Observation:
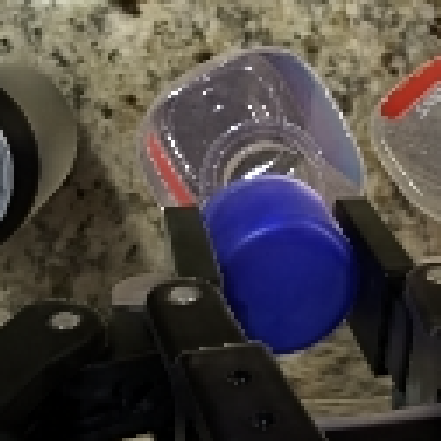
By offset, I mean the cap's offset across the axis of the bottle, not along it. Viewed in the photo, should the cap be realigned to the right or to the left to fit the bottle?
Right
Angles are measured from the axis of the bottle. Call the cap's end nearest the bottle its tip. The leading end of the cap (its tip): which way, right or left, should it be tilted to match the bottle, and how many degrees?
Right, 5°
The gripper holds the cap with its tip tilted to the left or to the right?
The tip is tilted to the left.
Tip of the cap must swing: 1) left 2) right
2
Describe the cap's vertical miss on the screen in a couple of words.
Too far down
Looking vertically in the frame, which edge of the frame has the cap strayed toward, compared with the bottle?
The bottom edge
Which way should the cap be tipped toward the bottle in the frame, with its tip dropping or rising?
dropping
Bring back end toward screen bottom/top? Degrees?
Toward screen top, 11°
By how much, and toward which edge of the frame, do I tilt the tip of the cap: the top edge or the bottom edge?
11° toward the bottom edge
